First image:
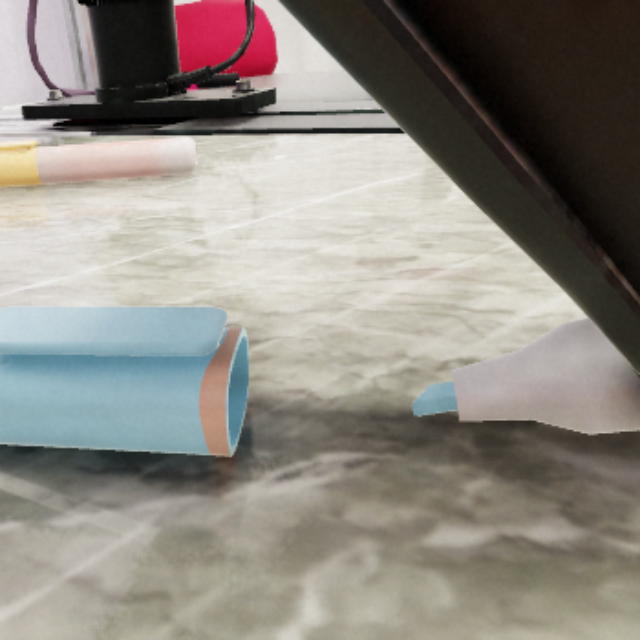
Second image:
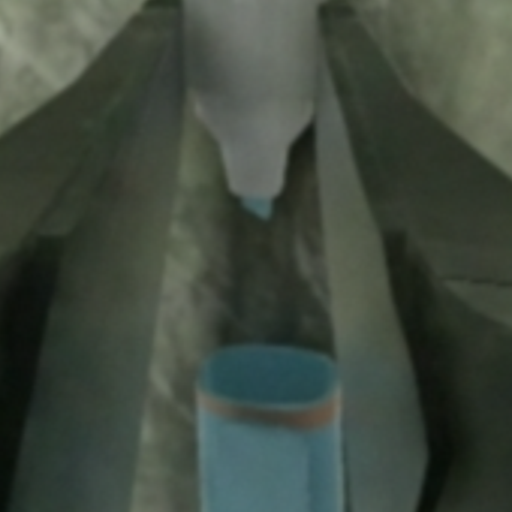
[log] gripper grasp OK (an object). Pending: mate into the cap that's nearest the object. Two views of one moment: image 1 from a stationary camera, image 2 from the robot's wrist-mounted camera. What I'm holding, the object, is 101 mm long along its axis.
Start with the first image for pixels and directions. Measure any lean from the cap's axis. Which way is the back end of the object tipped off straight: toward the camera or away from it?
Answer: The back end is tipped toward the camera.

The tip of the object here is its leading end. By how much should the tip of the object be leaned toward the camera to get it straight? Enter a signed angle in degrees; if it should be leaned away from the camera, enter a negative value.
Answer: 11°

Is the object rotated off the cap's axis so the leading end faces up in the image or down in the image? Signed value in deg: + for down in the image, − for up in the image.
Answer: +11

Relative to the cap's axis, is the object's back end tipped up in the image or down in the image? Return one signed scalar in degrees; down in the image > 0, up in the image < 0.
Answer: -11

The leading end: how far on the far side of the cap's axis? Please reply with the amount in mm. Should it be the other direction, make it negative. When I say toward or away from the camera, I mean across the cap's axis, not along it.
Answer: +1.6
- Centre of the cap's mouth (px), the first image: (239, 389)
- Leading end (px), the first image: (412, 405)
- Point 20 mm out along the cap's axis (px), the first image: (373, 393)
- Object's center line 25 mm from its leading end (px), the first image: (611, 374)
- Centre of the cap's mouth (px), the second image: (268, 375)
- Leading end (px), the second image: (261, 214)
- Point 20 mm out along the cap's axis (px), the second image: (264, 256)
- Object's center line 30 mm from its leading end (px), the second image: (259, 58)
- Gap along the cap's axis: 25.7 mm
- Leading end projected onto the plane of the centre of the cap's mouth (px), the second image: (266, 366)
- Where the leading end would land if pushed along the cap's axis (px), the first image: (240, 399)
